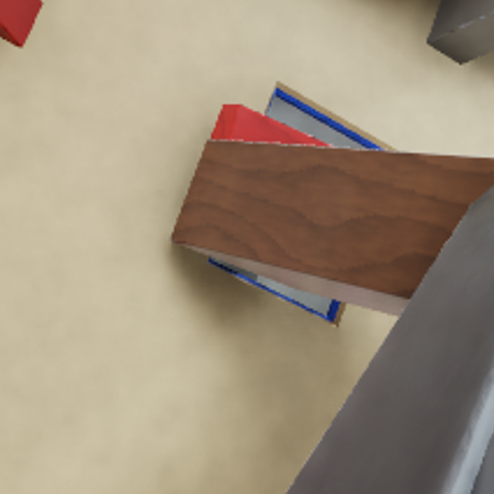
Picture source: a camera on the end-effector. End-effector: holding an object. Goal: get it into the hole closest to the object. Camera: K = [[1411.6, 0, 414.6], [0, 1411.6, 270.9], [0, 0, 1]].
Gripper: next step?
Swing the object's rear end 10° toward the top of the picture and 5° away from the viewer, pivoting on its leading end. Twist it 5° clockwise, as seen from its rear end. Move the object 4 mm toward the bottom of the picture and 12 mm away from the viewer. Then slide it straight in.
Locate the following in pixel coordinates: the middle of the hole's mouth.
x=307, y=204
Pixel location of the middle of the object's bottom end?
x=255, y=195
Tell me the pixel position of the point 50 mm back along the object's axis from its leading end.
x=421, y=219
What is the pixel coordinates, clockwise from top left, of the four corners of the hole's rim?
x=277, y=82, x=398, y=152, x=336, y=325, x=207, y=261
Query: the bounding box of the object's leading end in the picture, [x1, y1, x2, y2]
[166, 100, 338, 286]
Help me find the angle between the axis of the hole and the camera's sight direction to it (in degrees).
29°
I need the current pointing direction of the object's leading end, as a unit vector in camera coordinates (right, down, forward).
[-0.50, -0.10, 0.86]
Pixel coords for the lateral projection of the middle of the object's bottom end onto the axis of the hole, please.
x=326, y=199
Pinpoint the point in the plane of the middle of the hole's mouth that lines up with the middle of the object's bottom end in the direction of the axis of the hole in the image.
x=237, y=200
